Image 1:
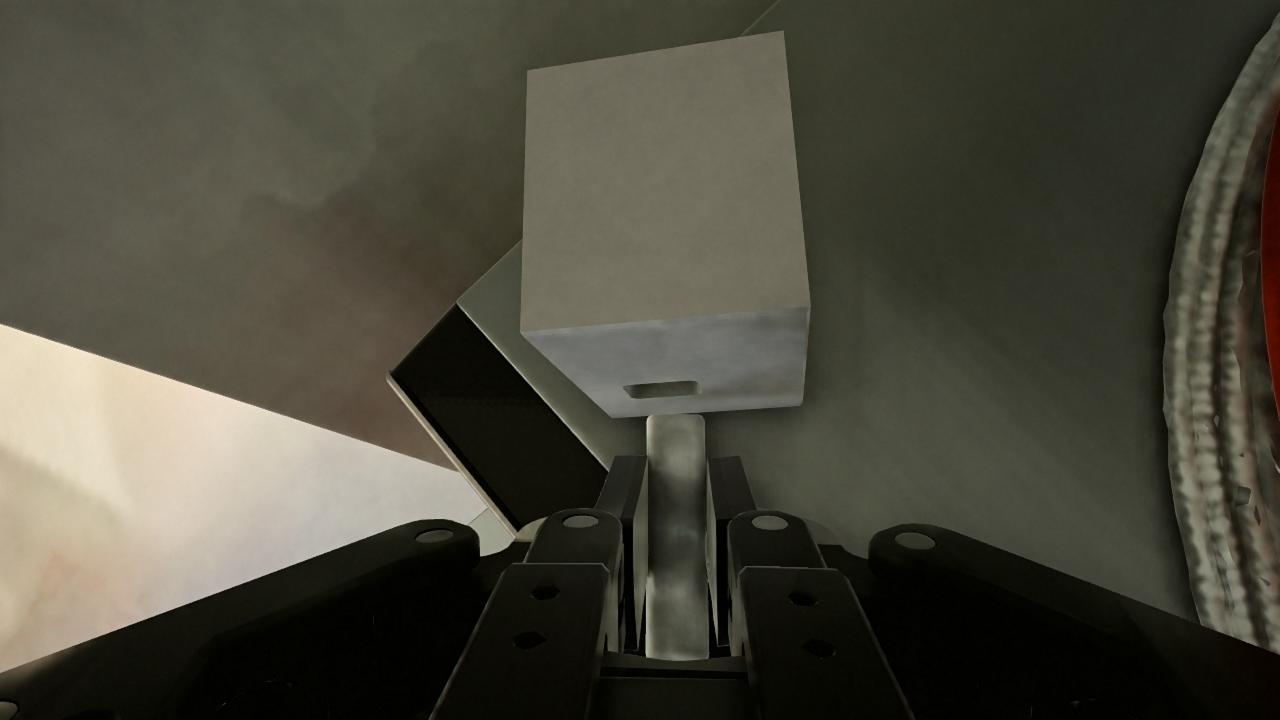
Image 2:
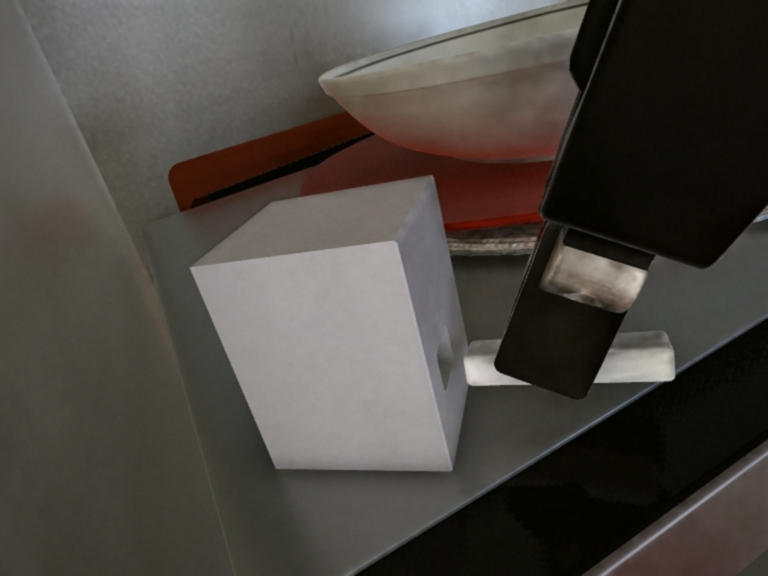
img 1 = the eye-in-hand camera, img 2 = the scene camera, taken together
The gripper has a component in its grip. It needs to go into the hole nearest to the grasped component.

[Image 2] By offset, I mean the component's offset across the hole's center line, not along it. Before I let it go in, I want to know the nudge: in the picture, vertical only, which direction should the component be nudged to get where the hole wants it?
Up
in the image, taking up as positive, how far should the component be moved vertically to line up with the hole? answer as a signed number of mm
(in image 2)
+1.9 mm
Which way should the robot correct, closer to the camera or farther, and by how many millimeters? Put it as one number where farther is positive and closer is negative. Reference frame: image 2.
-3.5 mm
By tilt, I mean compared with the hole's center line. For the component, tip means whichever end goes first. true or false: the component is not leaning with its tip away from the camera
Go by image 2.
false
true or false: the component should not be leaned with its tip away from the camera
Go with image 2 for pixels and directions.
true
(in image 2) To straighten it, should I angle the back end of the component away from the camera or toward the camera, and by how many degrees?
Away from the camera, 2 degrees
